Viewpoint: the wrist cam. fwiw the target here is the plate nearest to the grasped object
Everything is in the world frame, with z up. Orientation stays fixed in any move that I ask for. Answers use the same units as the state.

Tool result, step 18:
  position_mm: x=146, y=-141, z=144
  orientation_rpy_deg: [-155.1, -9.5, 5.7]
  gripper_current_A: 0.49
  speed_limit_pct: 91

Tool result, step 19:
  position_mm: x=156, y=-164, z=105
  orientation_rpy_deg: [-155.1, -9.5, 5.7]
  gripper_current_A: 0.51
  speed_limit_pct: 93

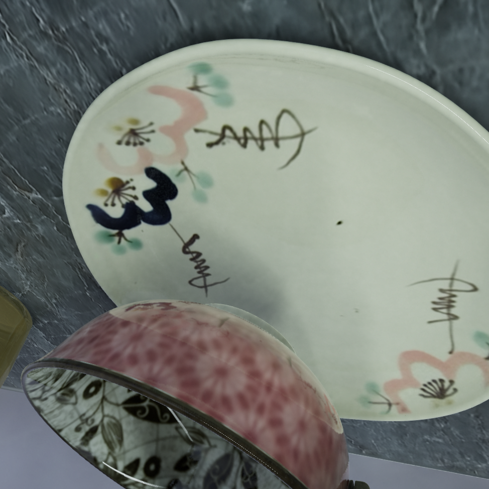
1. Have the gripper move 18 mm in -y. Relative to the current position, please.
x=0, y=-18, z=0
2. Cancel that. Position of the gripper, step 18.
x=146, y=-141, z=144
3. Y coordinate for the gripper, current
-164
